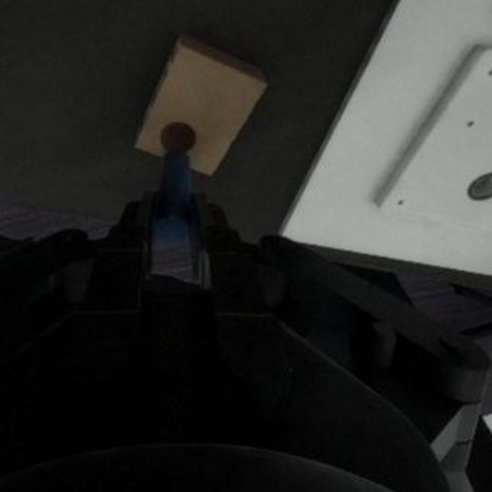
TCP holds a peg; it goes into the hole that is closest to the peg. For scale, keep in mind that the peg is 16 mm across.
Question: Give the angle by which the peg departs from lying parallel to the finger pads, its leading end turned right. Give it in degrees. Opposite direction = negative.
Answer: +1

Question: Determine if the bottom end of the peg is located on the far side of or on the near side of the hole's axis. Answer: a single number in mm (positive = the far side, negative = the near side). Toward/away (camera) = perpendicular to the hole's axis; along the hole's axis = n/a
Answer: +12.2

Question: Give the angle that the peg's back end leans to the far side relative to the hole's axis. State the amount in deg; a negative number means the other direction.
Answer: +2

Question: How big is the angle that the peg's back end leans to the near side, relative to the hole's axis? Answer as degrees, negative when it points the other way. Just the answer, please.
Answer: -2
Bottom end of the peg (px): (176, 161)
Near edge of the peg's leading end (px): (176, 149)
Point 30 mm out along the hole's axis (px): (175, 170)
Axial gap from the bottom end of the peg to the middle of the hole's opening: 4.9 mm
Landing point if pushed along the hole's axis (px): (176, 156)
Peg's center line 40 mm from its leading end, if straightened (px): (172, 211)
